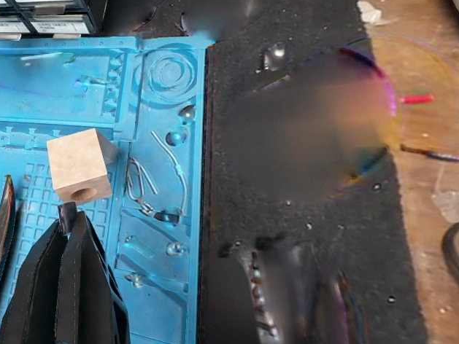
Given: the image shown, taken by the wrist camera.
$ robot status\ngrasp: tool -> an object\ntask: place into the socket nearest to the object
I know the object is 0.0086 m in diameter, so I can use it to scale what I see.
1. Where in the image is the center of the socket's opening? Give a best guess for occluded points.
x=83, y=194
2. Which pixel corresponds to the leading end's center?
x=66, y=204
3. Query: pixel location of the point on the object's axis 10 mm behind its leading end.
x=70, y=227
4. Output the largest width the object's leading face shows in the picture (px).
19 px
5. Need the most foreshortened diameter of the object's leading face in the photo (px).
4 px
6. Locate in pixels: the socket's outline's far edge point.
x=84, y=199
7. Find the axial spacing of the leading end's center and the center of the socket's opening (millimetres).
3.1 mm
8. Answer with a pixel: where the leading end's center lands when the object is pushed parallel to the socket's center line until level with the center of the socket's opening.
x=65, y=198
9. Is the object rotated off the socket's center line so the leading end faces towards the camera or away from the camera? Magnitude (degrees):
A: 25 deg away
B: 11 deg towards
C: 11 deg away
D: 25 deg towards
B
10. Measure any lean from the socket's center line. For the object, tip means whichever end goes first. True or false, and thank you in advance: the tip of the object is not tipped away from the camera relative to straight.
True
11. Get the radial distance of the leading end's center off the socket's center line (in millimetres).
8.6 mm
